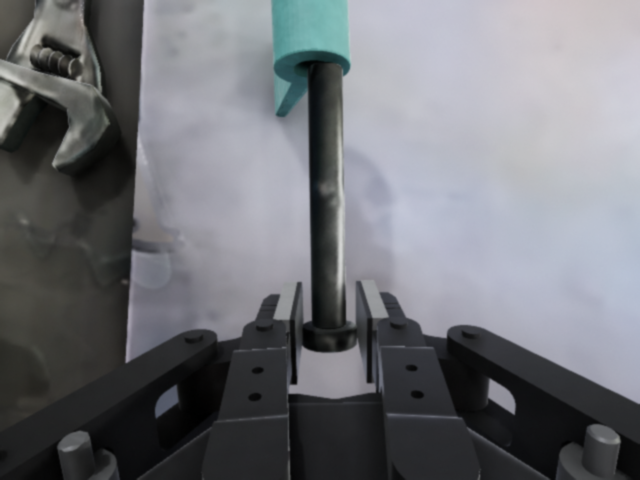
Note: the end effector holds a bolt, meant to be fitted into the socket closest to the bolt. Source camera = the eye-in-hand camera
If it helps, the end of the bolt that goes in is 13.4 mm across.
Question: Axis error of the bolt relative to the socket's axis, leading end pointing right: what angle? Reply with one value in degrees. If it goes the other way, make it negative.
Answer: 1.3

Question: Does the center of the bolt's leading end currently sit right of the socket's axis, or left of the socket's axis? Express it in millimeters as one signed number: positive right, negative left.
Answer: 5

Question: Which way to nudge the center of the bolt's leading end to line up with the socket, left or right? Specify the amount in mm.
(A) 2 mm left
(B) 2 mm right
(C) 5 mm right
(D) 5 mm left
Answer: D

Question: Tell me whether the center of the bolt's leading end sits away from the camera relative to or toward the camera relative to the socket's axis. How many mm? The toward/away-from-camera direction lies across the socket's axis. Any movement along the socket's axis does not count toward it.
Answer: toward, 4 mm

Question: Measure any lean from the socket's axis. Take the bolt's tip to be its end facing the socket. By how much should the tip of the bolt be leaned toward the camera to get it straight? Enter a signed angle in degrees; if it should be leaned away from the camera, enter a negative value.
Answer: -4.4°

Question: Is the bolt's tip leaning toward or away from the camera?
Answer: It's leaning toward the camera.

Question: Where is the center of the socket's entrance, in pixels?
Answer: (312, 69)

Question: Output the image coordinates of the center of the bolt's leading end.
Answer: (324, 68)

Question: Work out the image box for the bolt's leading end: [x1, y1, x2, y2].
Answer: [307, 61, 342, 74]

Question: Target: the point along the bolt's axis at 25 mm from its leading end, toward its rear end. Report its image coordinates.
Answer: (326, 135)

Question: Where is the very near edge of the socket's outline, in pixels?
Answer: (311, 60)

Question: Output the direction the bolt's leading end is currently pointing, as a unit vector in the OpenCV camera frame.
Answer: [-0.02, -1.00, -0.05]

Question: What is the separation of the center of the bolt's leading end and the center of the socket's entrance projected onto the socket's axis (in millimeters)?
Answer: 2 mm

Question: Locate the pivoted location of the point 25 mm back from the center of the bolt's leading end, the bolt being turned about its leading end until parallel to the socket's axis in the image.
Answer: (327, 133)

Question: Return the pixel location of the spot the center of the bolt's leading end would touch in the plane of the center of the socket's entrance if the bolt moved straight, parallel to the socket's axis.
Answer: (324, 64)

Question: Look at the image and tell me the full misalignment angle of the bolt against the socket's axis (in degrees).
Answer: 4.6°
